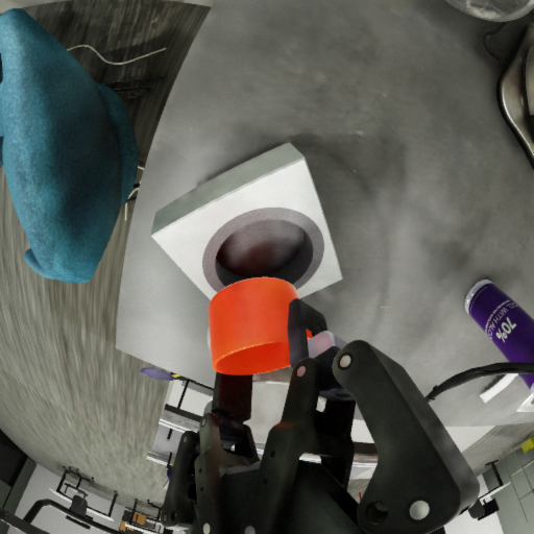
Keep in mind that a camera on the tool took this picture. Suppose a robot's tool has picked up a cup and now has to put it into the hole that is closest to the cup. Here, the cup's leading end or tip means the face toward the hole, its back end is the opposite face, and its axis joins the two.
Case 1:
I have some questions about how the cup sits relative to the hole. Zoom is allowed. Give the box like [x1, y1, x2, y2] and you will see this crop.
[110, 150, 350, 390]
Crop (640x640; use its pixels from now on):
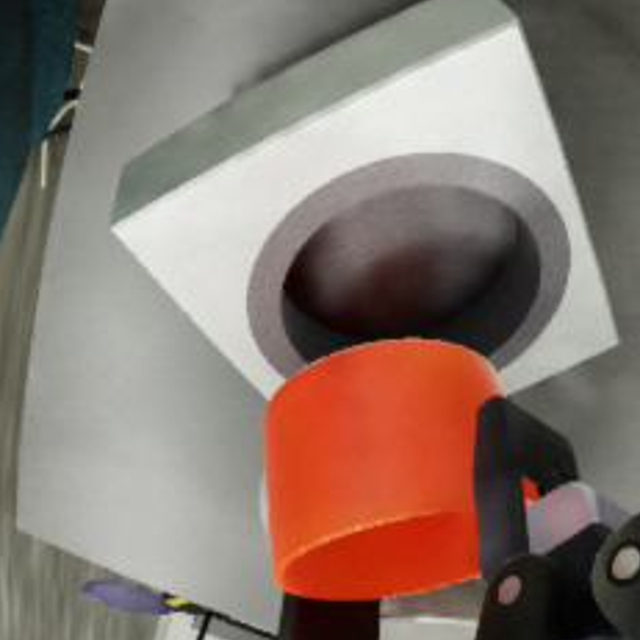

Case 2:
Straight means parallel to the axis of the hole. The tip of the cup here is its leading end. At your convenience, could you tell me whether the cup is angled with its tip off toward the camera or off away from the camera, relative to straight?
Toward

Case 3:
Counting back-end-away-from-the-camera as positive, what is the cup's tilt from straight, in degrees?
10 degrees

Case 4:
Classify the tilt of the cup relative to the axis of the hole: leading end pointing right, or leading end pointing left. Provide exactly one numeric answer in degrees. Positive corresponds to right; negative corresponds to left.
2

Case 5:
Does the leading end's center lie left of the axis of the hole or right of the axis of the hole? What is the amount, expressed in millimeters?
left, 12.7 mm

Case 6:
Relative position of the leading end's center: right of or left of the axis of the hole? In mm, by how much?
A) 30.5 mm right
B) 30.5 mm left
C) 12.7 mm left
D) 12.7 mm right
C

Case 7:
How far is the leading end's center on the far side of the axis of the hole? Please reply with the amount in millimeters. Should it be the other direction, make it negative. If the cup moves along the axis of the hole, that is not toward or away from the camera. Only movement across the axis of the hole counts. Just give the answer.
14.4

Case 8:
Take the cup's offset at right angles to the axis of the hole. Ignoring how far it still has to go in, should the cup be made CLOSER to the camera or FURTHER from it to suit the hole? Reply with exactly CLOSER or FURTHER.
CLOSER

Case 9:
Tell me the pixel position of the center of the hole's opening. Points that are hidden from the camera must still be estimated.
[414, 298]

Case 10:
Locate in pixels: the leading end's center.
[381, 402]

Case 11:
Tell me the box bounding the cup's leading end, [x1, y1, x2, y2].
[265, 333, 494, 455]

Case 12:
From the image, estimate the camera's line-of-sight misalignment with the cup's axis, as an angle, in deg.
61 degrees

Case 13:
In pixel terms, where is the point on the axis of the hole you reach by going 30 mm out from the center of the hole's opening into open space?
[450, 408]

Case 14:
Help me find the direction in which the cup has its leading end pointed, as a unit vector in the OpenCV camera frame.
[-0.20, -0.79, 0.58]

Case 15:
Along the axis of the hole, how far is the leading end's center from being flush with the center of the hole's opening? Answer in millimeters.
12.7 mm

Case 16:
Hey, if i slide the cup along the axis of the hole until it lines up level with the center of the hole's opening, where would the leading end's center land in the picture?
[370, 359]
